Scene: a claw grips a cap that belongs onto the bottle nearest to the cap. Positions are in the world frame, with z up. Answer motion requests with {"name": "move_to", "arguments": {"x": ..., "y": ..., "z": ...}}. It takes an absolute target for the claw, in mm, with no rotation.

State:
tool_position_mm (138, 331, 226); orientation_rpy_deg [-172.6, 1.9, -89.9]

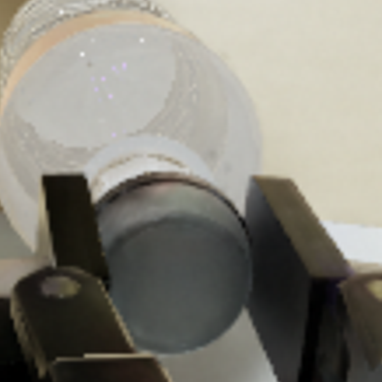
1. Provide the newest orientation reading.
[-172.6, 1.9, -89.9]
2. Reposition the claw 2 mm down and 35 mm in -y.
{"name": "move_to", "arguments": {"x": 138, "y": 296, "z": 224}}
